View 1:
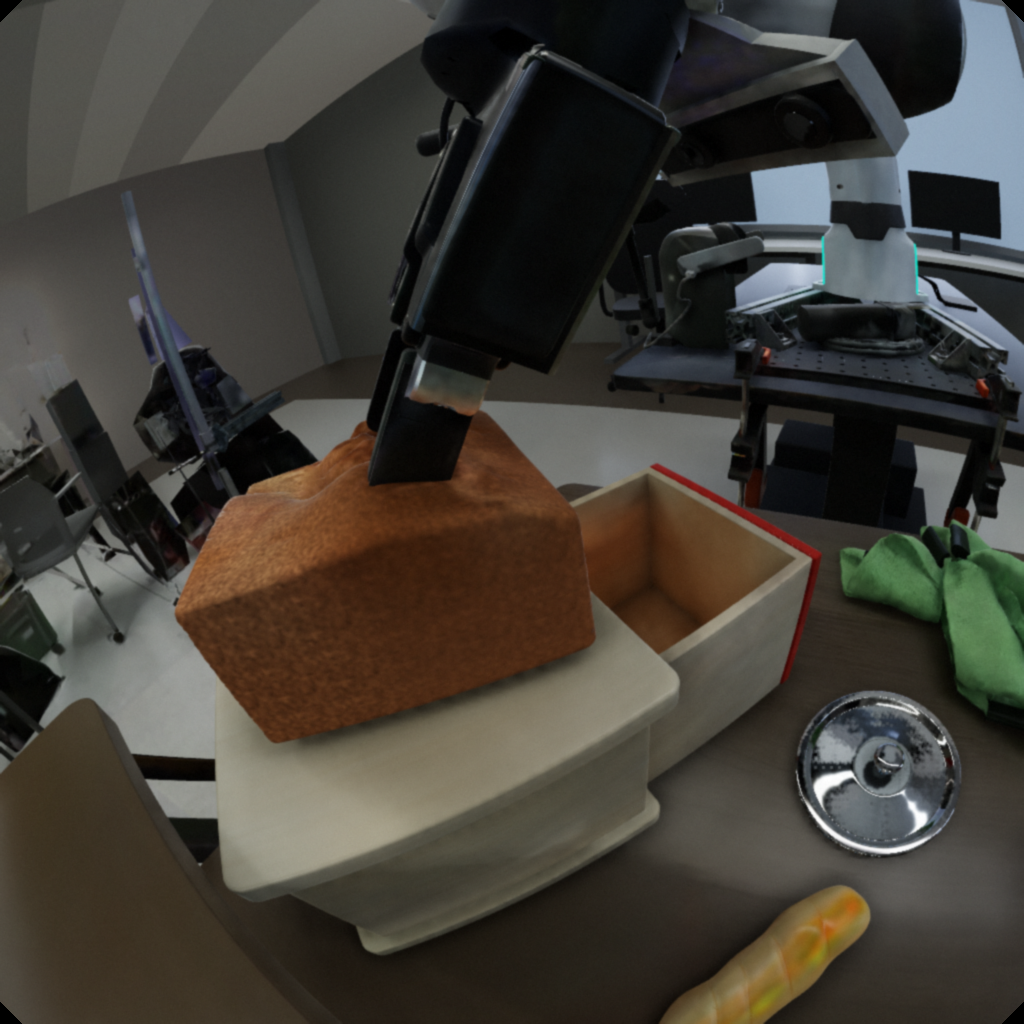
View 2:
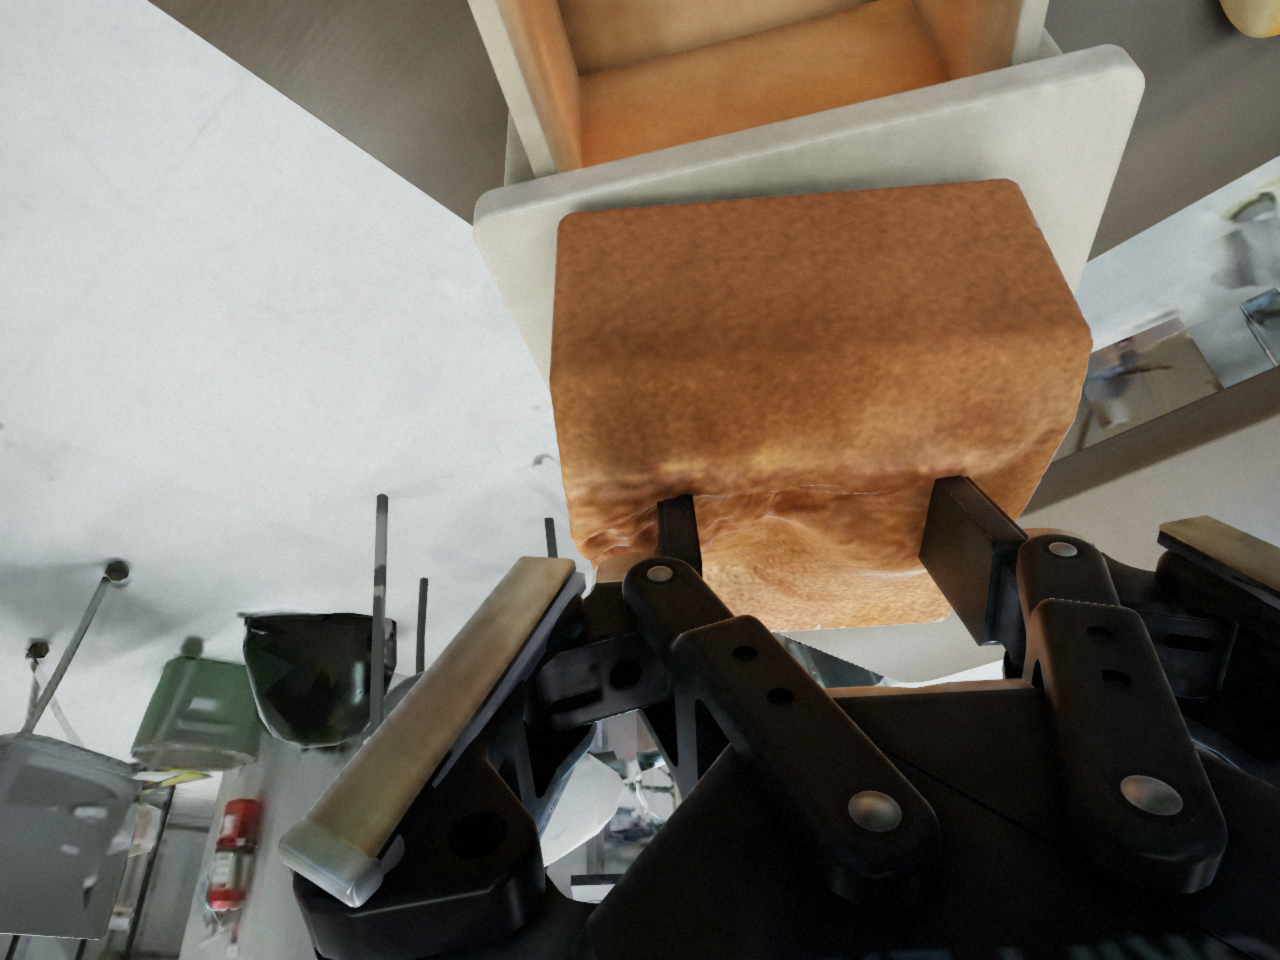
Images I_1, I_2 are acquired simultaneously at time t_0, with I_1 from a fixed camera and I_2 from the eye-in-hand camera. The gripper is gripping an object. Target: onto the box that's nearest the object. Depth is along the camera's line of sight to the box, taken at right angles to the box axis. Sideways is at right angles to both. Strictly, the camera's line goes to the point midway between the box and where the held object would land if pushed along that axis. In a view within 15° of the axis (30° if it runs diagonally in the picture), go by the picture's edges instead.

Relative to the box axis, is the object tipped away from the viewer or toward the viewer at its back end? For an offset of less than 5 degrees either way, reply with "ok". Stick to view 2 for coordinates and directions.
ok

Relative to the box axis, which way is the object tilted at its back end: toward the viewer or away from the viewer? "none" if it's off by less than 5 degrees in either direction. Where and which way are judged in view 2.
none

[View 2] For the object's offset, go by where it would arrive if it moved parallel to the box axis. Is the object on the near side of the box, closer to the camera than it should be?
Yes

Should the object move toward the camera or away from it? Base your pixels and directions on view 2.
away

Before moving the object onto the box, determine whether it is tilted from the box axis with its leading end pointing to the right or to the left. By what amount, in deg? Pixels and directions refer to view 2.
right, 1 degree

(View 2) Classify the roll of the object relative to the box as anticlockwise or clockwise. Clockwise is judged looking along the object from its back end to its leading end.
clockwise

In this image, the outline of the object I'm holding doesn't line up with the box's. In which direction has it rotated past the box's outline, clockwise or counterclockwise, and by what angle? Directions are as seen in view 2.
Clockwise, 9°.

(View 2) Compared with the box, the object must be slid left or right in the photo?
Right

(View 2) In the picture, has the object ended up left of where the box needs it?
Yes

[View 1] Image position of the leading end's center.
(411, 607)

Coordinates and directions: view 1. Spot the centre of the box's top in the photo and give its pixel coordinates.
(386, 646)

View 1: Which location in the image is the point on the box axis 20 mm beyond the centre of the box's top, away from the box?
(366, 607)

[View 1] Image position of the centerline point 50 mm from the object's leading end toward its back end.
(366, 494)

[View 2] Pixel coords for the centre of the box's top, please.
(802, 375)

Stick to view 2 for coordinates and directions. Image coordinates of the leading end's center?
(765, 359)

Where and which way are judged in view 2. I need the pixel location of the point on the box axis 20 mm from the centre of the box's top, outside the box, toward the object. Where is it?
(815, 429)

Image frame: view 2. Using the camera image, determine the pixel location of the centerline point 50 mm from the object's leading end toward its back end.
(792, 512)

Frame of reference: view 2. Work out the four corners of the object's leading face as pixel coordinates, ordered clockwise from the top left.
(560, 206), (1013, 173), (901, 461), (605, 479)

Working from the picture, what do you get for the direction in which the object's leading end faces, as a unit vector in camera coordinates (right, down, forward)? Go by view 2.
[-0.04, -0.82, 0.56]

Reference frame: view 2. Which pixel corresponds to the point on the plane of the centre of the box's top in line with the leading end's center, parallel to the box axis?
(763, 349)

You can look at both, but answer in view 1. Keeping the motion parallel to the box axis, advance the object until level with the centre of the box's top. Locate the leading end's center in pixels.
(414, 615)
